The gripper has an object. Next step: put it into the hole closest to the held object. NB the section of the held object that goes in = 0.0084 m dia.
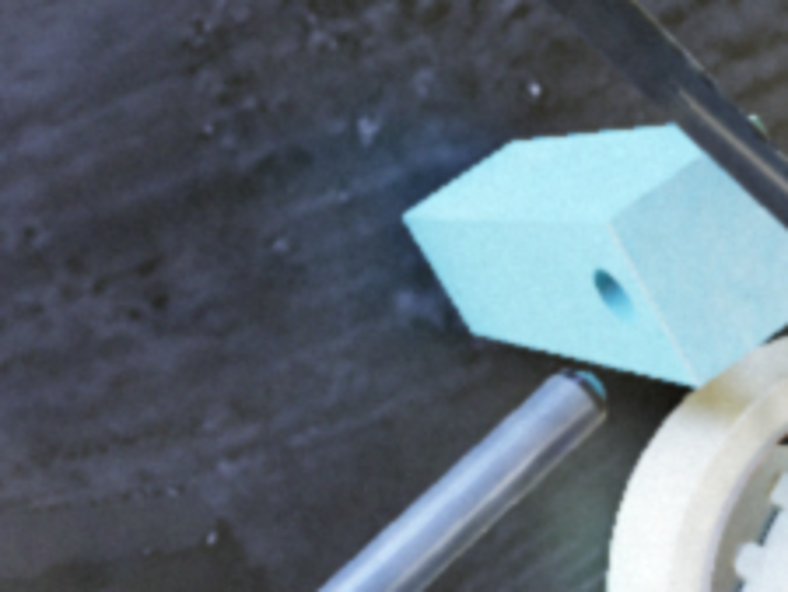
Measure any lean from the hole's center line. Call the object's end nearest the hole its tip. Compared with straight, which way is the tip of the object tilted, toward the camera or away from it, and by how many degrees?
Away from the camera, 6.5°
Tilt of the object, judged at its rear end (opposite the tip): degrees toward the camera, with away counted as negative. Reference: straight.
6.5°
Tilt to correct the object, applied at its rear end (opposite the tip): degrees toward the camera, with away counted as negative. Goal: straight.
-6.5°
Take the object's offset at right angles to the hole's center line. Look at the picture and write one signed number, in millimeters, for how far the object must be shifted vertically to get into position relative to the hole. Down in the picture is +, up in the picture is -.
-7 mm
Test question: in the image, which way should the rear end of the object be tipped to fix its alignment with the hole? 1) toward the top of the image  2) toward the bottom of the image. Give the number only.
1
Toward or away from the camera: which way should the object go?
Away from the camera
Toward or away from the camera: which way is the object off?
Toward the camera
